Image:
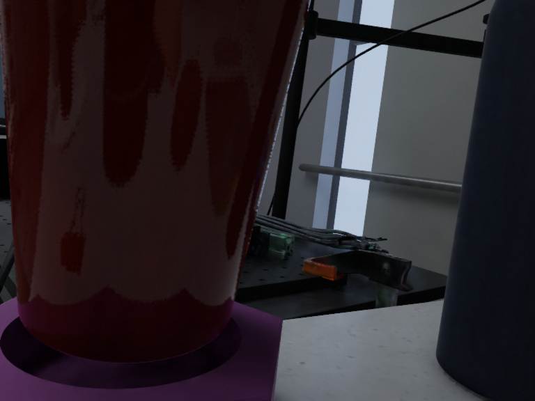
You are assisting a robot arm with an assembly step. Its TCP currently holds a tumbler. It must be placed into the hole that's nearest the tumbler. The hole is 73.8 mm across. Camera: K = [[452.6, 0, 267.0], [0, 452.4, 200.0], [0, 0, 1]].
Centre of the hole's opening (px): [130, 328]
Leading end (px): [131, 300]
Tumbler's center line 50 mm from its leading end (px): [146, 159]
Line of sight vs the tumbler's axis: 59.4°
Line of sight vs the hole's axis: 66.8°
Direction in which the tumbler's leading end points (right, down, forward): [-0.18, 0.94, 0.28]
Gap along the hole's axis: 6.7 mm
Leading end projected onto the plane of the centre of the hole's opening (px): [130, 318]
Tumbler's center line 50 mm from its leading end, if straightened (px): [142, 155]
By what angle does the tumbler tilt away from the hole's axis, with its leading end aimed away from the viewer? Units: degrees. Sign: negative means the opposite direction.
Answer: 10.6
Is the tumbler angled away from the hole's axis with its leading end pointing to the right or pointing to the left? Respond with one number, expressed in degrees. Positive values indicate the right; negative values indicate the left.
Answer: -1.3
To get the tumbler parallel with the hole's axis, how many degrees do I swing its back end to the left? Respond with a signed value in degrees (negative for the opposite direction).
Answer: 1.3
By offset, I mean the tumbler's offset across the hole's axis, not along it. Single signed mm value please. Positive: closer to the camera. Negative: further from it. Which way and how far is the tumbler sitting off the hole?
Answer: -8.2
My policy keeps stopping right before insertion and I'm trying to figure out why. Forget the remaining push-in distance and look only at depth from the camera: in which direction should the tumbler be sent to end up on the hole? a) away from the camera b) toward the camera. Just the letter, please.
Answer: b
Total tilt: 10.7°
